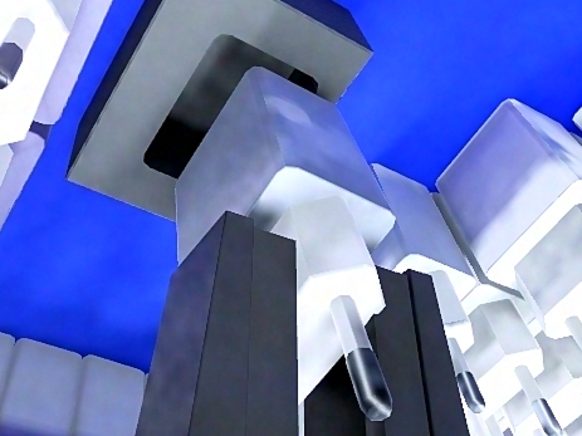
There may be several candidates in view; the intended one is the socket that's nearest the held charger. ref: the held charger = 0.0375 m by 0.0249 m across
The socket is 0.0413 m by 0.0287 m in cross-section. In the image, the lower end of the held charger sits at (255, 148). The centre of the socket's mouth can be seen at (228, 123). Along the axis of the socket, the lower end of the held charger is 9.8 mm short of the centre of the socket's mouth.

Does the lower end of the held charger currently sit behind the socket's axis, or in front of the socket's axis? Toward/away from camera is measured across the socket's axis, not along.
behind

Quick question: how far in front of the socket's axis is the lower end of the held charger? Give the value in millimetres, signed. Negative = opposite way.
-2

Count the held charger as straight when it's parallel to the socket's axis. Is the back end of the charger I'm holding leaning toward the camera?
Yes.

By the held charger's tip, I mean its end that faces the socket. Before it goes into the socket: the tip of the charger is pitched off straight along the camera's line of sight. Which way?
Away from the lens

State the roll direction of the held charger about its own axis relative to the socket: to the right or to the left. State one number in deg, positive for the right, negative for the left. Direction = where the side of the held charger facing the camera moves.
1

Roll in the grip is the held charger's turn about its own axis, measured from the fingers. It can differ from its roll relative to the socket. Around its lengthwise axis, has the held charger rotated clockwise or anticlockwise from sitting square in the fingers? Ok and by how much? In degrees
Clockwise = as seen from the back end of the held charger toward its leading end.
clockwise, 5 degrees

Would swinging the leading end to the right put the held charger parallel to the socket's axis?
yes

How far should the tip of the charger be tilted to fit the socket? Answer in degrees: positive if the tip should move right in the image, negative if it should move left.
+2°
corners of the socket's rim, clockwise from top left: (219, 28), (323, 82), (236, 203), (138, 163)
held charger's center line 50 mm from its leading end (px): (293, 299)
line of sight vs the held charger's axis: 31 degrees
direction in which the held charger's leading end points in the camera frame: [-0.12, -0.48, 0.87]
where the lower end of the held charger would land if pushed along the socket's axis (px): (251, 127)
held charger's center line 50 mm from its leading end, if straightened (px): (284, 311)
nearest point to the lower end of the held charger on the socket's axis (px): (231, 145)
